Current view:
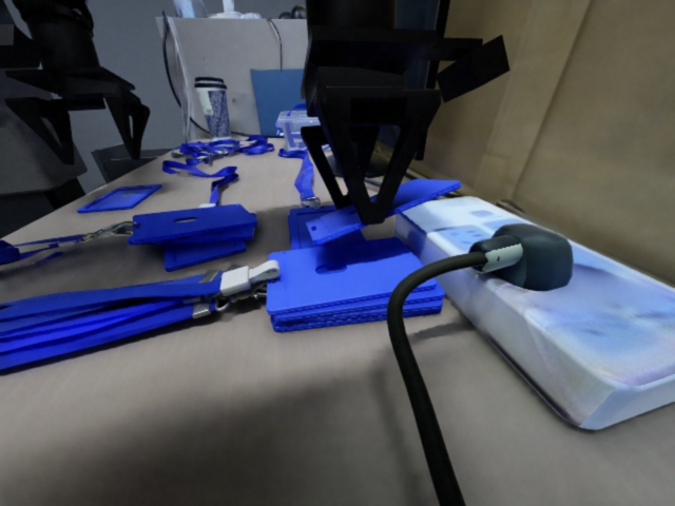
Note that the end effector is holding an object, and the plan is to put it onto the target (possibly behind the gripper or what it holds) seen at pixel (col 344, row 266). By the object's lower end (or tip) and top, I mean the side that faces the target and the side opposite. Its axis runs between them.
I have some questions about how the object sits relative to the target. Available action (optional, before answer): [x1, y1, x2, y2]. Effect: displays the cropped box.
[220, 60, 570, 410]
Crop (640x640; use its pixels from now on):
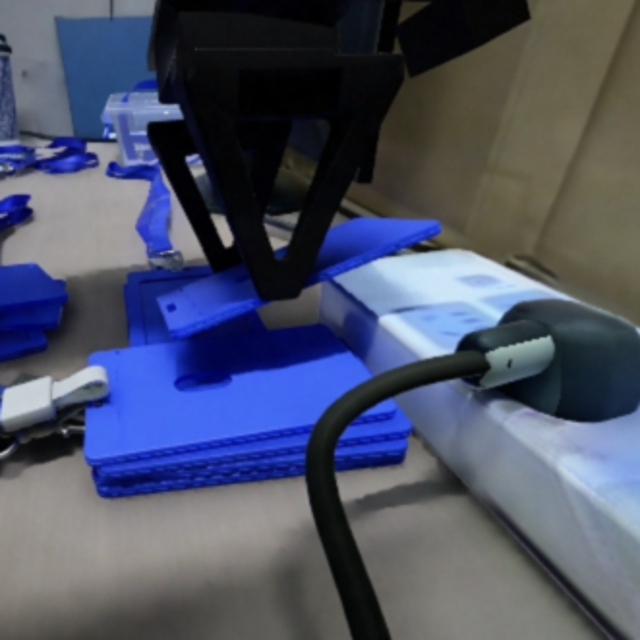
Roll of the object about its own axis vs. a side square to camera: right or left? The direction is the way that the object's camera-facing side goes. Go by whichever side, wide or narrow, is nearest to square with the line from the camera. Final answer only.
Right
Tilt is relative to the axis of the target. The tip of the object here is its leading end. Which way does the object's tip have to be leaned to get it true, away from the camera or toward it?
Away
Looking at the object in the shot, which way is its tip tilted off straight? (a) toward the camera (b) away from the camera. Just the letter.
a
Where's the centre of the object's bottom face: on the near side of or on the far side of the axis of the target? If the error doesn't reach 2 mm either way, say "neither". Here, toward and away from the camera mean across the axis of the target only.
Far side
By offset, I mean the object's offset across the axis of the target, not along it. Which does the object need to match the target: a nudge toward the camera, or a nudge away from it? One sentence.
It needs a nudge toward the camera.
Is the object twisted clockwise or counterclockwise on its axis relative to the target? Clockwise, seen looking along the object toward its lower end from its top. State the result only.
Counterclockwise
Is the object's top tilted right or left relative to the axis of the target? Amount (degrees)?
18.5° left
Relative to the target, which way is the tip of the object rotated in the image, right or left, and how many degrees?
Right, 18.5 degrees
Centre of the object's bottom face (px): (283, 273)
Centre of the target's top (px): (228, 377)
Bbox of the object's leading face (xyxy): [159, 225, 447, 342]
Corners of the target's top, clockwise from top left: (87, 352), (325, 321), (403, 409), (81, 461)
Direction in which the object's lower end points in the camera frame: [0.34, 0.88, 0.34]
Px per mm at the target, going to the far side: 1.4
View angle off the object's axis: 76.5°
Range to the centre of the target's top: 19.0 cm
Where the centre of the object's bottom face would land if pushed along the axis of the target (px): (280, 329)
